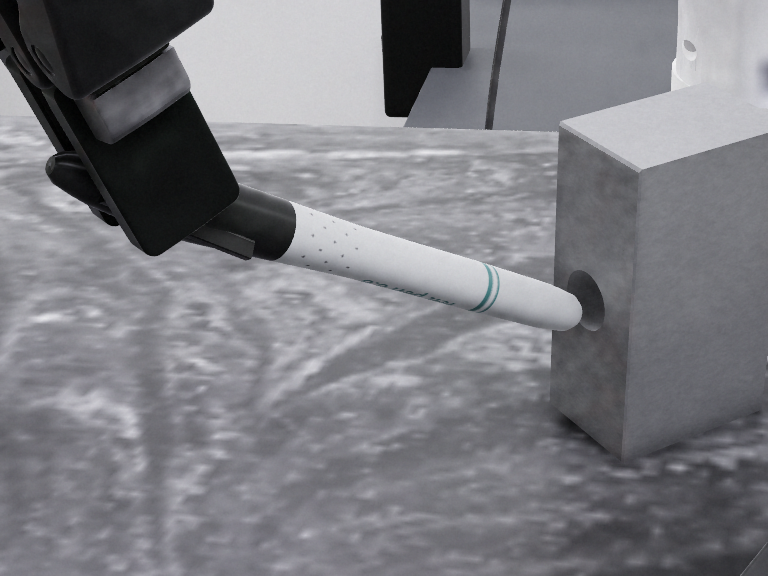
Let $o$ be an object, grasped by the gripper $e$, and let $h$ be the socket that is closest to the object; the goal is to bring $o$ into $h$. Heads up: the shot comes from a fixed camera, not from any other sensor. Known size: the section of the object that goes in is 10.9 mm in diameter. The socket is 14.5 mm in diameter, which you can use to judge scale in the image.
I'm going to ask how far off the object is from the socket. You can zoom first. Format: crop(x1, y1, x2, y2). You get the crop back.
crop(440, 200, 660, 420)
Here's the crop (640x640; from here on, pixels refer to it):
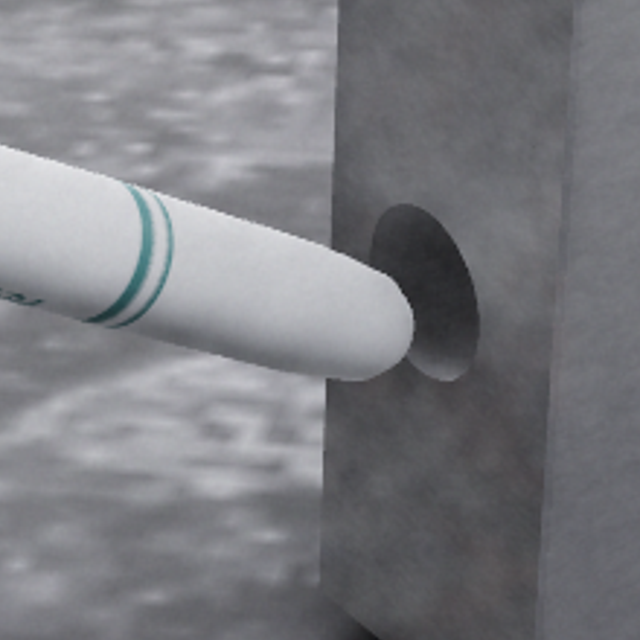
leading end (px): (389, 333)
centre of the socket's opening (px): (424, 292)
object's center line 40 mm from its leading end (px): (25, 227)
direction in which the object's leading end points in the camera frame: [0.75, 0.21, 0.63]
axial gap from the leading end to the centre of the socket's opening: 3.3 mm
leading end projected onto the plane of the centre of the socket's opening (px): (423, 322)
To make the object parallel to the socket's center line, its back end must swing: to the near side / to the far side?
far side
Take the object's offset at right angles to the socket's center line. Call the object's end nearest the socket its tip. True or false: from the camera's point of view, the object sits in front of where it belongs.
False
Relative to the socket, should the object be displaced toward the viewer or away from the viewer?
Toward the viewer
